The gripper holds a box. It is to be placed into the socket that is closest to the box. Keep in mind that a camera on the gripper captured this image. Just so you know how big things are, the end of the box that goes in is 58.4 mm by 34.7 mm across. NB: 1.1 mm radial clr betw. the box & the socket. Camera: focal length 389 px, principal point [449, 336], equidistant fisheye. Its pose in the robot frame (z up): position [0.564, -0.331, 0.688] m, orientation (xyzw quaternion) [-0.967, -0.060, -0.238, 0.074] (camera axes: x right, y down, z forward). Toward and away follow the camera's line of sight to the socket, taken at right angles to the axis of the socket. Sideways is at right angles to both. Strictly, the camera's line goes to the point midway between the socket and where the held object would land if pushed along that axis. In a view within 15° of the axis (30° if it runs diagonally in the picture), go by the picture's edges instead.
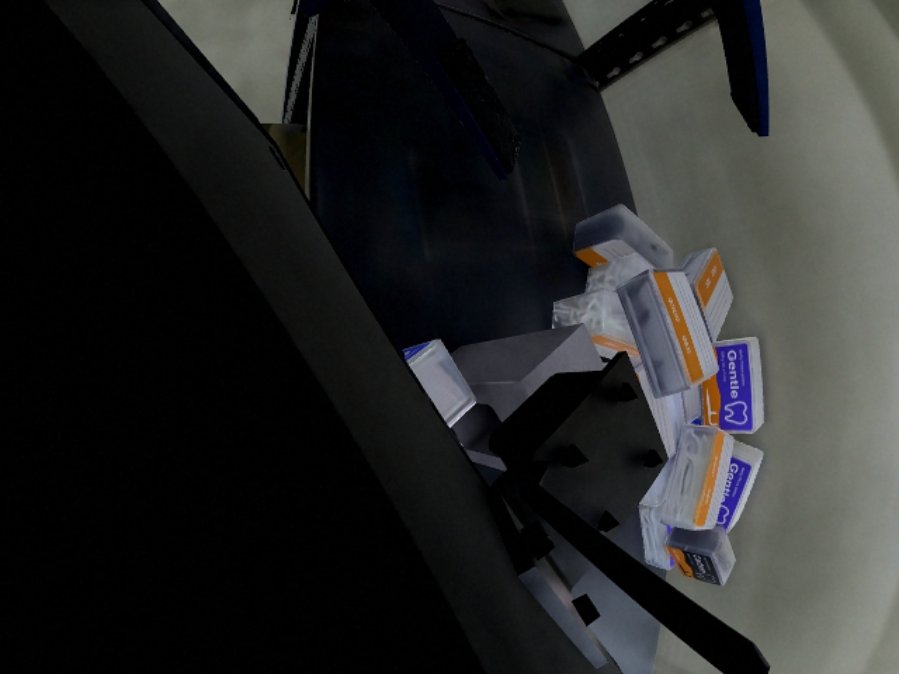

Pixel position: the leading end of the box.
[431, 373]

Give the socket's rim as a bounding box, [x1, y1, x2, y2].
[433, 400, 526, 464]

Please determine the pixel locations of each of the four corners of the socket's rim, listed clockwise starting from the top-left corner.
[433, 400], [491, 404], [526, 464], [464, 448]

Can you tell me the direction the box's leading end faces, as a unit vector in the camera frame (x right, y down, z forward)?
[0.67, -0.51, 0.54]

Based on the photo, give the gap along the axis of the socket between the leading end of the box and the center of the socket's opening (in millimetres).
5

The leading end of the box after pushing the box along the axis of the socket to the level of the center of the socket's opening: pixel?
[438, 367]

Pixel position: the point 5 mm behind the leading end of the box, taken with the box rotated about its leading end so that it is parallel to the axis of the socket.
[423, 378]

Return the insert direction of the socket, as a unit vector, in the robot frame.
[0.77, 0.64, 0.00]

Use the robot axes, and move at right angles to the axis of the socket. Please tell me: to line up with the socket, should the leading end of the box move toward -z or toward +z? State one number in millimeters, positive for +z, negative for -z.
-1

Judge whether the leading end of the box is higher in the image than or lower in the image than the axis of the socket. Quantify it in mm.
37 mm higher

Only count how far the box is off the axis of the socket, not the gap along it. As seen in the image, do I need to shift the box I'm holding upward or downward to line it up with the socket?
downward

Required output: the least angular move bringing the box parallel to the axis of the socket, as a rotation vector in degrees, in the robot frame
[4, -4, -1]

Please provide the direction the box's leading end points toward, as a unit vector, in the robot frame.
[0.75, 0.65, -0.10]

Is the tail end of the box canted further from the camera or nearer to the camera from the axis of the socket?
Nearer

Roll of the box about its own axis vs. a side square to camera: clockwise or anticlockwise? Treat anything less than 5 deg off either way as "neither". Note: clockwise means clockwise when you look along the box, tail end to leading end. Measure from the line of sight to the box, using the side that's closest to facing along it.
Clockwise

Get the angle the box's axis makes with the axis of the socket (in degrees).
6
